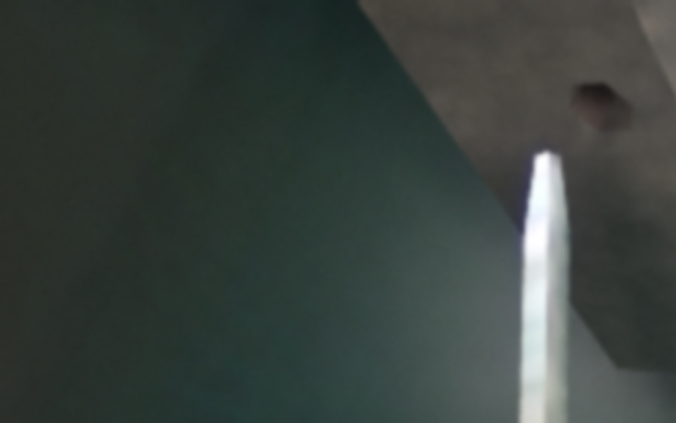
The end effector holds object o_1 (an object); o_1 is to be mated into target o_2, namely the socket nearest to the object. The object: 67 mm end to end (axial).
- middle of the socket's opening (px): (601, 108)

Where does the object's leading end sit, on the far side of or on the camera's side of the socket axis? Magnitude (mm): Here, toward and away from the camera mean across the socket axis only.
camera's side, 9.5 mm

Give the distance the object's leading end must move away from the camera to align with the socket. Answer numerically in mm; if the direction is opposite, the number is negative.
9.5
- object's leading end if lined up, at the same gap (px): (554, 225)

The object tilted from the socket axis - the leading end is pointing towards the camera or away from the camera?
away

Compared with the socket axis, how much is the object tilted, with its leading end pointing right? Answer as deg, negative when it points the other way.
-17.9
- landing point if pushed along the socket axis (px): (599, 35)
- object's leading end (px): (547, 160)
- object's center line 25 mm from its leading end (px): (543, 417)
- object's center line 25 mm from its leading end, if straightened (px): (447, 404)
